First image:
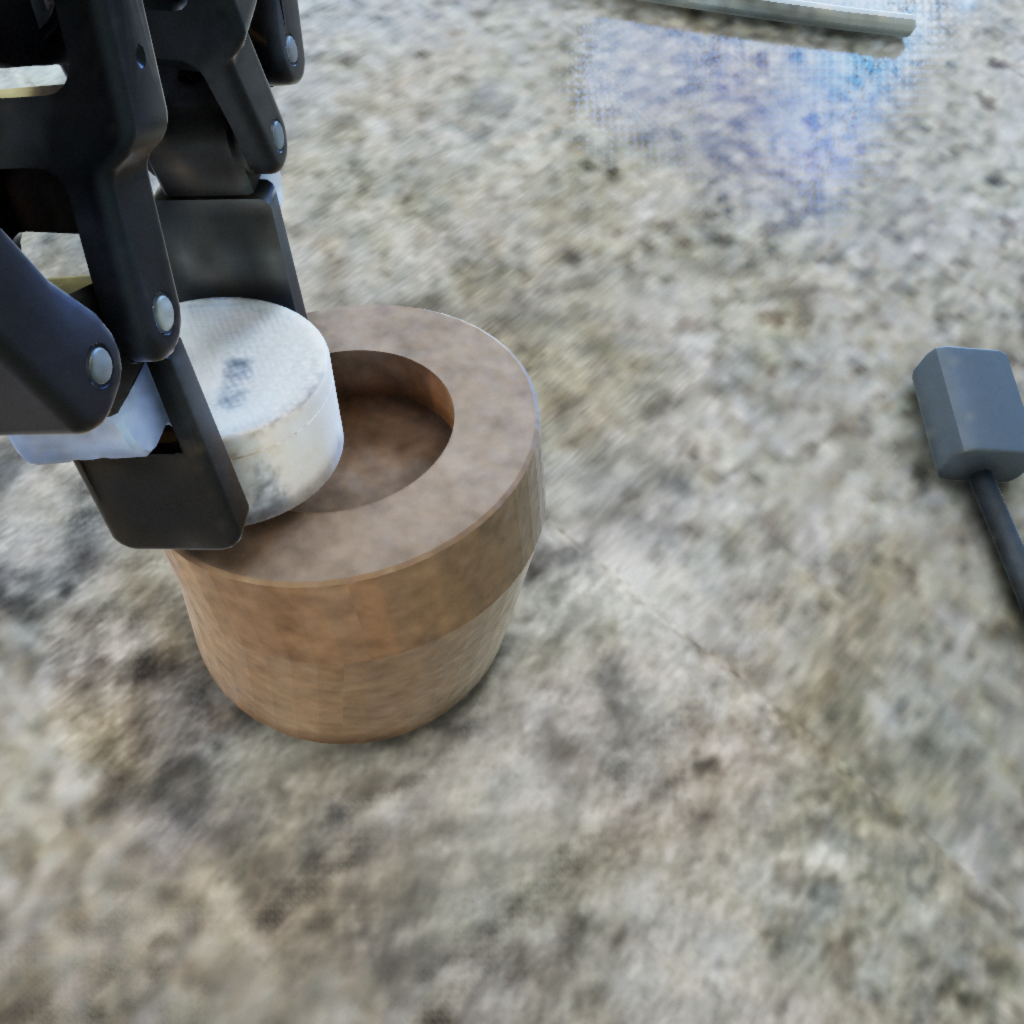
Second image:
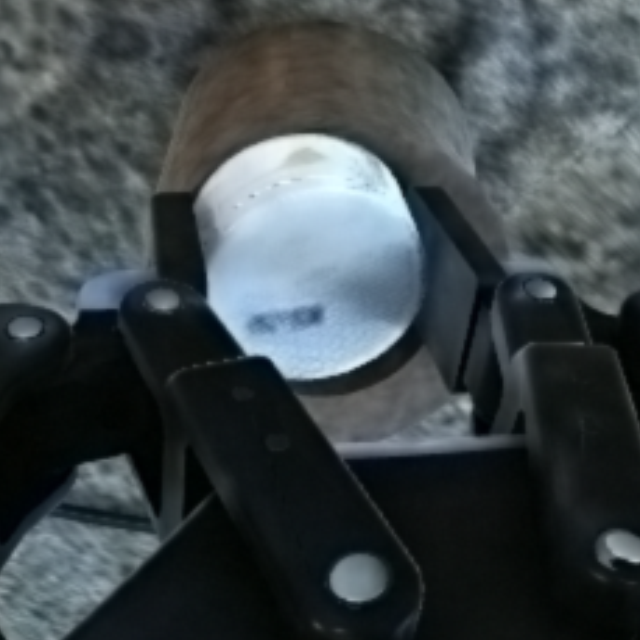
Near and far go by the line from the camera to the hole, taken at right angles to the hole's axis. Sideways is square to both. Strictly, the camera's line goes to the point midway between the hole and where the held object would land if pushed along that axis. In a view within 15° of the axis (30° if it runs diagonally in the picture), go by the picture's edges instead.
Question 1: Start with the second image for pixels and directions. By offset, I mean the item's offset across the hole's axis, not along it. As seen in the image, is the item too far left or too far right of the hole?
Too far left
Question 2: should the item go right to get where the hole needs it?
yes
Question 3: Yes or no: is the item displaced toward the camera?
Yes
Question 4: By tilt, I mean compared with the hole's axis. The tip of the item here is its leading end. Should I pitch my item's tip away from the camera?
Yes.
